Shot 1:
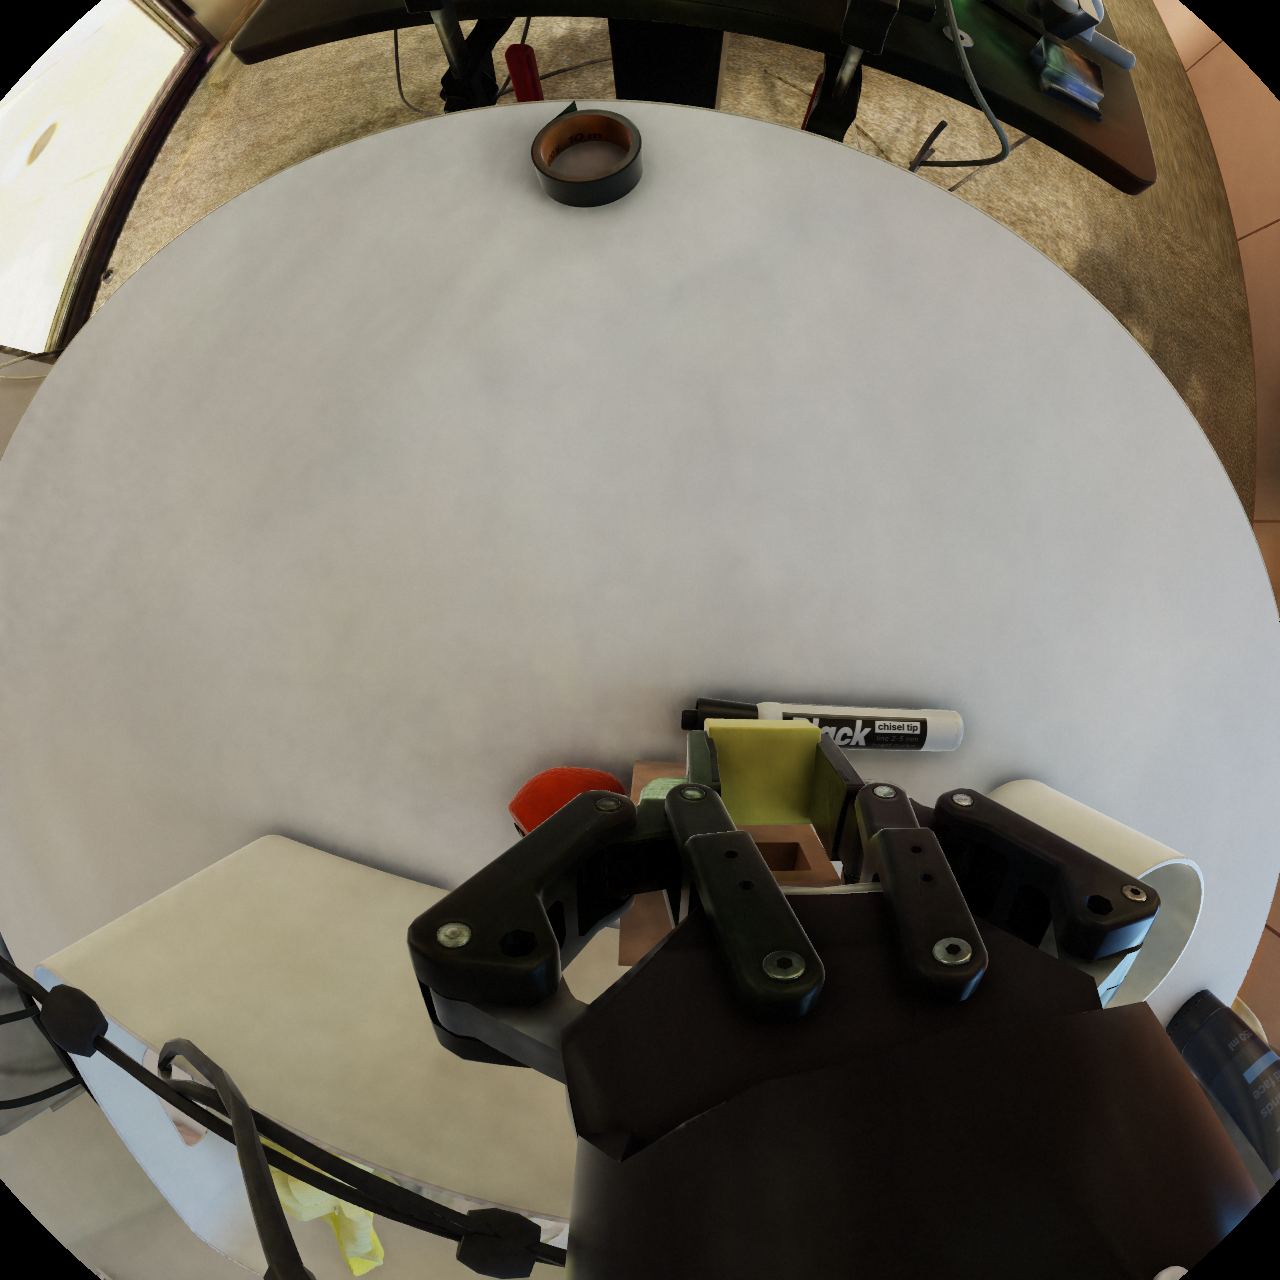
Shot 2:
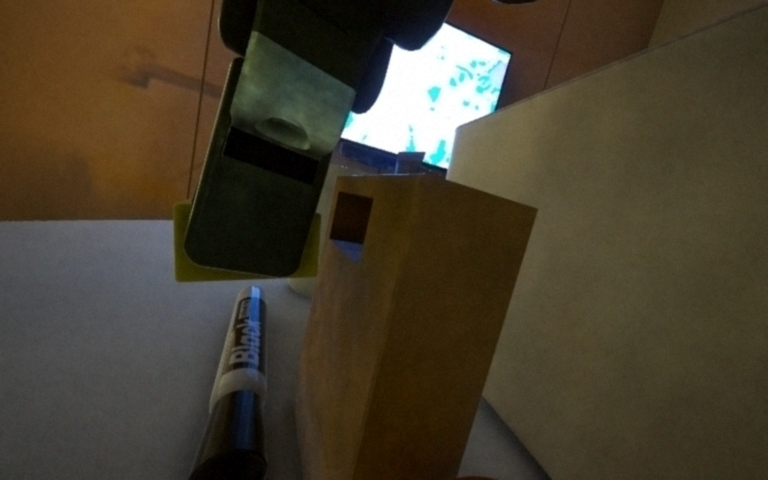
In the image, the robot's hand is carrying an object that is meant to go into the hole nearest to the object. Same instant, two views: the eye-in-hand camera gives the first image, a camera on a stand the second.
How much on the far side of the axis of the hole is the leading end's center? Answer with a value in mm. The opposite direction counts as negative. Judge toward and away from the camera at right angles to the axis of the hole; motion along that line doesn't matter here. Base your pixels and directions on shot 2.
1.8
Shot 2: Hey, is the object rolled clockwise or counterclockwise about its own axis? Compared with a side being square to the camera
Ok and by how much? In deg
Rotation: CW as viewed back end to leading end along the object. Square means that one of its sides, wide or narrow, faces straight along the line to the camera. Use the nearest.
clockwise, 11°
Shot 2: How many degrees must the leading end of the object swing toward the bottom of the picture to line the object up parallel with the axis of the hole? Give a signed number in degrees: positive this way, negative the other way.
7
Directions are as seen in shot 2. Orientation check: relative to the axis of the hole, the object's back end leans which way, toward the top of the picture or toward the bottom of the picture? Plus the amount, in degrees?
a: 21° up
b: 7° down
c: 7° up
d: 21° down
b
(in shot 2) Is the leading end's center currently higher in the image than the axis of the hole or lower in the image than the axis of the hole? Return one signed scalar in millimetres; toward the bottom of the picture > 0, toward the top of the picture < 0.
5.3
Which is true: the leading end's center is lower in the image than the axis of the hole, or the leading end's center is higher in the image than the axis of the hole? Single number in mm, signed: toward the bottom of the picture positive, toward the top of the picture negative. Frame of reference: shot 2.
5.3
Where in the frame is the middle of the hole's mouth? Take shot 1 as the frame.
(750, 856)
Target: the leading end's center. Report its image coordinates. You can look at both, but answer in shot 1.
(755, 816)
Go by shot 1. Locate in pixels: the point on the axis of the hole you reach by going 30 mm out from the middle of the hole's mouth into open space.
(761, 761)
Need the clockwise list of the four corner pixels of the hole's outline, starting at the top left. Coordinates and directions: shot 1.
(691, 841), (798, 842), (812, 870), (695, 870)
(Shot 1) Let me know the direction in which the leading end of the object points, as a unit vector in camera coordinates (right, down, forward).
[-0.03, 1.00, 0.02]
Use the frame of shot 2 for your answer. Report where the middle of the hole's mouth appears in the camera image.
(347, 222)
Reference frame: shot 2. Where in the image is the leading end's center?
(308, 233)
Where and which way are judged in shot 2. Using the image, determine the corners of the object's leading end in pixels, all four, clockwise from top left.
(302, 201), (322, 213), (317, 278), (299, 246)
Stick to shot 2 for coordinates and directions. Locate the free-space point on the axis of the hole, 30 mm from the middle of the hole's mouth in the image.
(235, 201)
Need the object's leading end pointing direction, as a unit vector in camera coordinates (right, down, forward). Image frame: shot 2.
[0.90, 0.02, 0.44]
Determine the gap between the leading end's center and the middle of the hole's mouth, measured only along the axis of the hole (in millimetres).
10.4 mm
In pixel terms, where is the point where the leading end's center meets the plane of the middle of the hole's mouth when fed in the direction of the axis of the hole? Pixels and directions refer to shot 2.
(342, 238)
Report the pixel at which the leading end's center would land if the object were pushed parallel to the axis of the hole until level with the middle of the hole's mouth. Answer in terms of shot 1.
(751, 847)
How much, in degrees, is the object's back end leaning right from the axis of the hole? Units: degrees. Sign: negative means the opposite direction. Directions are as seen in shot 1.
-2
